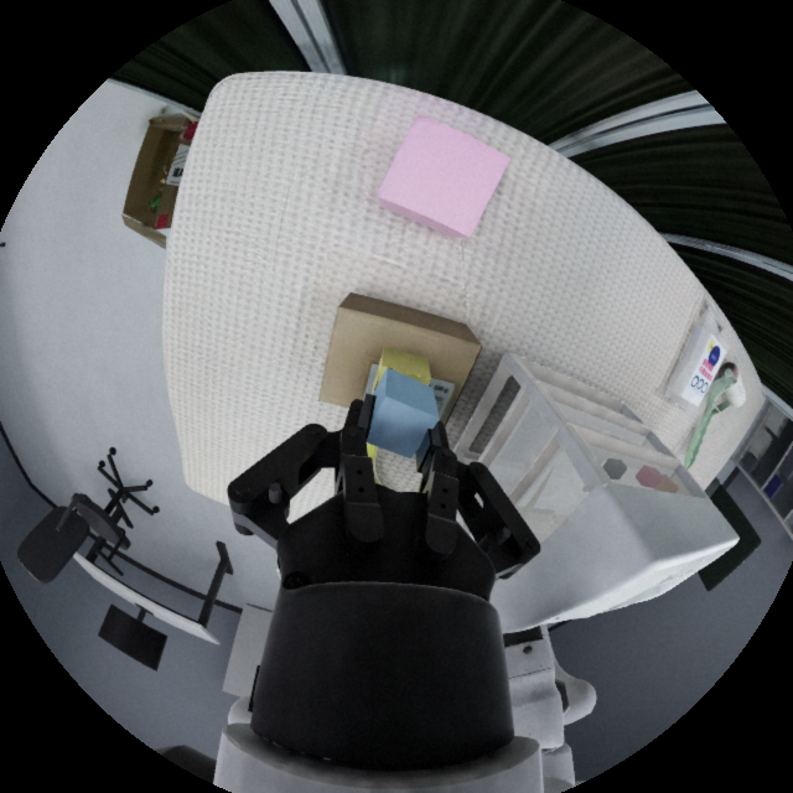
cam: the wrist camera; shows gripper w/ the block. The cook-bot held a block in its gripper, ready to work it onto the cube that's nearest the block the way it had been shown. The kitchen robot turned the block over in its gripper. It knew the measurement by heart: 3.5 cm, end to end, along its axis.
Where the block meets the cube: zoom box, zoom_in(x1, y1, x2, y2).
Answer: zoom_in(330, 330, 460, 460)
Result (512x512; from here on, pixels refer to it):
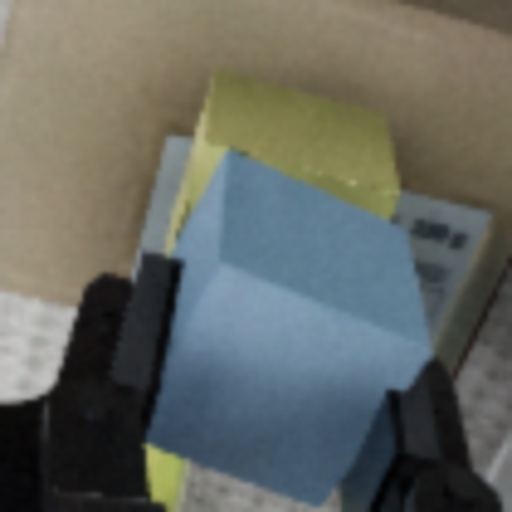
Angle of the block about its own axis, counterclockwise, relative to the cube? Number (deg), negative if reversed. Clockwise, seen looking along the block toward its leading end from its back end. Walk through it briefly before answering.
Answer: Across its leading end, its midline runs from (182, 228) to (358, 304)
Matched to the cube, that would run from (176, 243) to (365, 291)
So it's rolled about 10° clockwise
=> -10
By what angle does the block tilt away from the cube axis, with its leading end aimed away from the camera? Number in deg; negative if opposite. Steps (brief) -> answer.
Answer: If it were straight, the block would be seen about 31° from end-on
It's seen about 32° from end-on
Its back end leans 32 - 31 = 1° farther from the camera, so its leading end points closer to the camera
=> -1
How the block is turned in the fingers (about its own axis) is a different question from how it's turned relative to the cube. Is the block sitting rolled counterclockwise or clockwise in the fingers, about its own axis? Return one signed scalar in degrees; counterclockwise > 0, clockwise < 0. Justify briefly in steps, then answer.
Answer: Across its leading end, its midline runs from (182, 228) to (358, 304)
Square in the fingers, that would run from (176, 243) to (365, 290)
So it's rolled about 11° clockwise
=> -11
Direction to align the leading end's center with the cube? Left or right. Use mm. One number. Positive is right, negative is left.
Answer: 0.3
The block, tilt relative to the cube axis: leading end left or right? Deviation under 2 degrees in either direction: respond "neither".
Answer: neither
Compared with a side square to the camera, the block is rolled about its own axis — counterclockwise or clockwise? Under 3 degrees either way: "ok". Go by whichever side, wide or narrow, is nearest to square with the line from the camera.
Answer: Clockwise
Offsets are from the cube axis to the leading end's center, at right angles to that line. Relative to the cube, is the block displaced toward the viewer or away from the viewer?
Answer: Toward the viewer
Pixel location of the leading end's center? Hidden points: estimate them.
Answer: (272, 267)
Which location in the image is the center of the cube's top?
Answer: (273, 253)
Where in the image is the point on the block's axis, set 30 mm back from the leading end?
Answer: (273, 374)
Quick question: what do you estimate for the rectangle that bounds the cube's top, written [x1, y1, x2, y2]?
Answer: [152, 140, 401, 356]
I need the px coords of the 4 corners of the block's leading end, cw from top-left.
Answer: (227, 146), (408, 228), (312, 374), (141, 305)
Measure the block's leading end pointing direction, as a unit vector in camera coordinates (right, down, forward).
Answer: [0.00, -0.52, 0.85]
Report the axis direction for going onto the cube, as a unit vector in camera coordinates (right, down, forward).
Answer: [0.00, -0.50, 0.86]
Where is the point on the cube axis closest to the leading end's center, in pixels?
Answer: (273, 278)
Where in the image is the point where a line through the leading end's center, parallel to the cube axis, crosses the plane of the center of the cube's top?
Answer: (272, 242)
